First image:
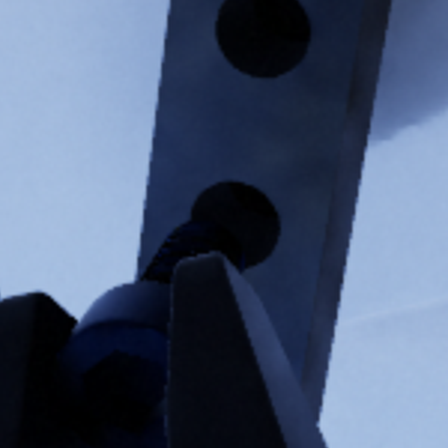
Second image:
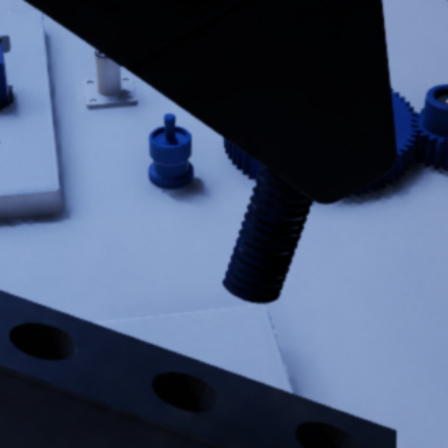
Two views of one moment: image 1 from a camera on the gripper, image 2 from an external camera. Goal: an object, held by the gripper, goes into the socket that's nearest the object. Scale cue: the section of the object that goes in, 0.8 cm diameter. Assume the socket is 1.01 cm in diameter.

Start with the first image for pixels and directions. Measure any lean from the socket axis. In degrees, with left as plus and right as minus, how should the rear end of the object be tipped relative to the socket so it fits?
+3°
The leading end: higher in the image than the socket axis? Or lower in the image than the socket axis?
Higher
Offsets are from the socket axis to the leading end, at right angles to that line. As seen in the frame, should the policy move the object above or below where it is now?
Below
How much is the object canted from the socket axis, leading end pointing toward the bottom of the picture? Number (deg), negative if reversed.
-1
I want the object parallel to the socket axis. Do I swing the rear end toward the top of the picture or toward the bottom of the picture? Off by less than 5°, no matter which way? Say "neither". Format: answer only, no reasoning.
neither
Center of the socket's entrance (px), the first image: [234, 225]
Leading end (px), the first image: [203, 257]
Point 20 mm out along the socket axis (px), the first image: [185, 295]
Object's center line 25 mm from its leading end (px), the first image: [138, 373]
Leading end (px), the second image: [251, 289]
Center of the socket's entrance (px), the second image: [185, 391]
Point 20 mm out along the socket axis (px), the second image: [225, 272]
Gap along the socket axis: 19.4 mm
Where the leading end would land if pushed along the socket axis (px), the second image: [210, 405]
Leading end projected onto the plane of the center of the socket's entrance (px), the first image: [250, 192]
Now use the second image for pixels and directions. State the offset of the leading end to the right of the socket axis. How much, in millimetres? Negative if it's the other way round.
+4.1
